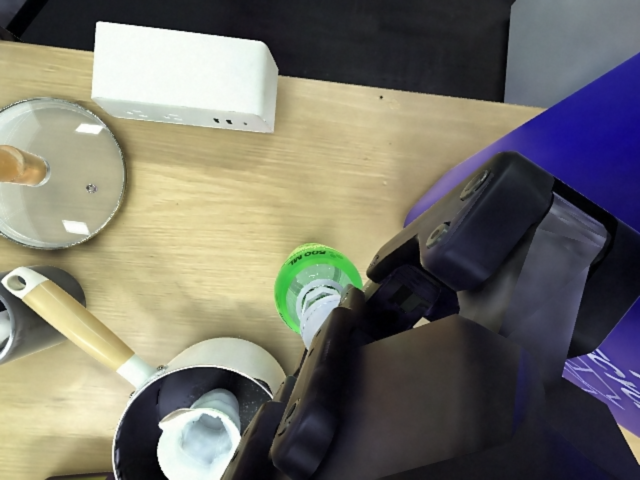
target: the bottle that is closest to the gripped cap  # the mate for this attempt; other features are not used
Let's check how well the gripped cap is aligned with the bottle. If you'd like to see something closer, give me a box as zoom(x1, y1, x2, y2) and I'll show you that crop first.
zoom(250, 270, 360, 380)
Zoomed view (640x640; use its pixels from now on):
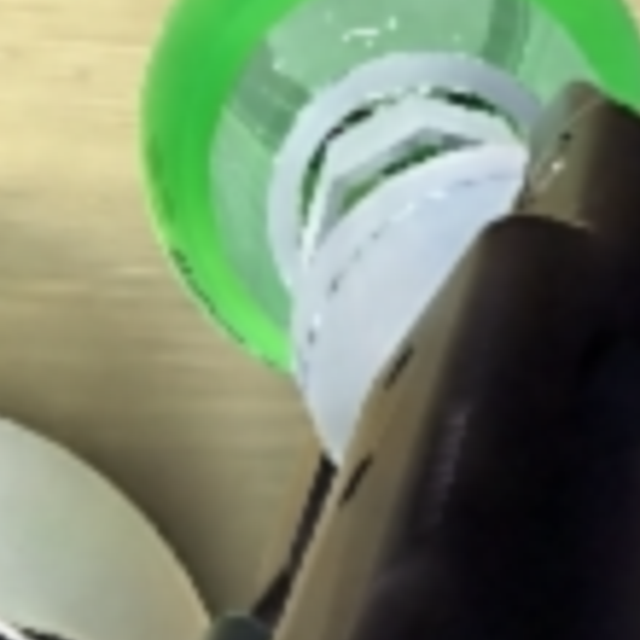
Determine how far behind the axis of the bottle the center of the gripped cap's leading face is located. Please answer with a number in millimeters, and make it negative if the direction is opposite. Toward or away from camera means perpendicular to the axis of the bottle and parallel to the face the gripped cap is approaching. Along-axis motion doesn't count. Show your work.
Leading end at [454, 300], bottle at [442, 264]
Gap along the axis ≈ 8.6 mm
Pushed straight on, it lands at [445, 270]
Its miss has a component of 7.0 px away from the viewer
Scale that way ≈ 11.19 px/mm
Offset = 7.0 / 11.19 = 0.6 mm
=> 0.6
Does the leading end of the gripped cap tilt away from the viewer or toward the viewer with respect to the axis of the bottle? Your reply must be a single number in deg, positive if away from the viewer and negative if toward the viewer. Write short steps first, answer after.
Leading end at [454, 300]
10 mm back along its center line: [505, 376]
If it were straight, that would be at [467, 339]
The difference has a component of 52.3 px away from the viewer
At about 12.75 px/mm, that's 52.3 / 12.75 = 4.1 mm
Its back end leans asin(4.1 / 10) = 24° that way, so its leading end points toward the viewer
=> -24
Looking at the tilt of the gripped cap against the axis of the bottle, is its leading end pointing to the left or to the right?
Left
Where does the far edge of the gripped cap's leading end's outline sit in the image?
[478, 431]
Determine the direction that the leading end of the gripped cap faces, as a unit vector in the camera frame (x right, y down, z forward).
[-0.37, -0.34, 0.86]
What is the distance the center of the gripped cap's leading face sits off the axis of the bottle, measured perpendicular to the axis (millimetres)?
0.6 mm
